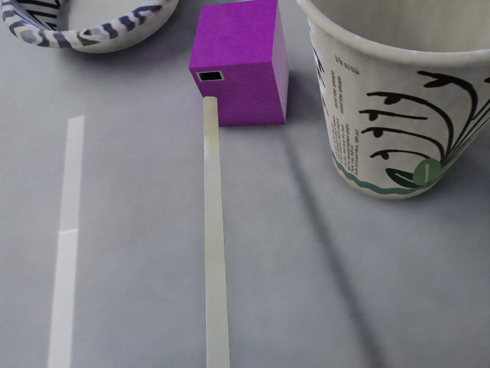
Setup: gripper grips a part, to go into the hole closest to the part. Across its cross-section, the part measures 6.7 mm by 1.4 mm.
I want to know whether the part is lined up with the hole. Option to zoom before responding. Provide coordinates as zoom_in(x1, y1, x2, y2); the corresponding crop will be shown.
zoom_in(170, 60, 270, 160)
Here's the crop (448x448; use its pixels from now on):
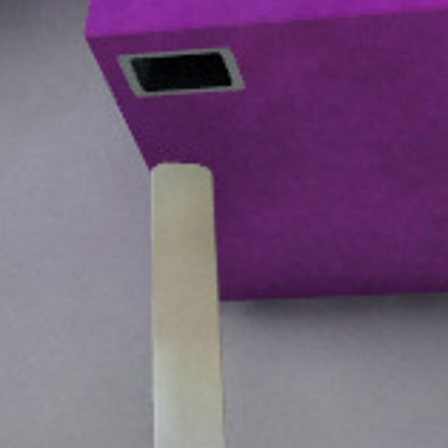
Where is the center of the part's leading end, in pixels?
(181, 167)
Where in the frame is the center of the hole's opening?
(181, 72)
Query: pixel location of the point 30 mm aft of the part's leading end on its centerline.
(186, 350)
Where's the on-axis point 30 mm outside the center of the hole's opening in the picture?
(141, 295)
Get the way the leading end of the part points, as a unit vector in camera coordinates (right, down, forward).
[-0.08, -0.75, 0.66]
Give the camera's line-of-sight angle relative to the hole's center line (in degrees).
50 degrees
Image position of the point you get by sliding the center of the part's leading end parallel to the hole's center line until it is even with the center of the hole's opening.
(196, 80)
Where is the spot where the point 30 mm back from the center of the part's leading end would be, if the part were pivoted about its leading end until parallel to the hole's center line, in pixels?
(140, 402)
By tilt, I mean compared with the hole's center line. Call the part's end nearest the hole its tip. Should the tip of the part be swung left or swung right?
It should be swung right.
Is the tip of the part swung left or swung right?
It's swung left.
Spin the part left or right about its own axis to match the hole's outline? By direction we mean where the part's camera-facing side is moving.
Left
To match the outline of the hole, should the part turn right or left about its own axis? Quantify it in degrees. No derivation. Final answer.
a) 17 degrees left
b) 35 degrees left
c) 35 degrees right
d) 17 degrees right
a
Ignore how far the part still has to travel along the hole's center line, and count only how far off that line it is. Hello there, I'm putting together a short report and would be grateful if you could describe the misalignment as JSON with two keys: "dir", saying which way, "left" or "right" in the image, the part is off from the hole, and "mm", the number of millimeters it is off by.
{"dir": "right", "mm": 1.9}
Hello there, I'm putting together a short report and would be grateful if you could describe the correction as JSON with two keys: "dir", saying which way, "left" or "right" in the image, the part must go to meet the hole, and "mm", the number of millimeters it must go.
{"dir": "left", "mm": 1.9}
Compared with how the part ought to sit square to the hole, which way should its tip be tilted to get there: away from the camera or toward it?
Toward it
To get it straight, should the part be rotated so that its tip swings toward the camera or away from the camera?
Toward the camera
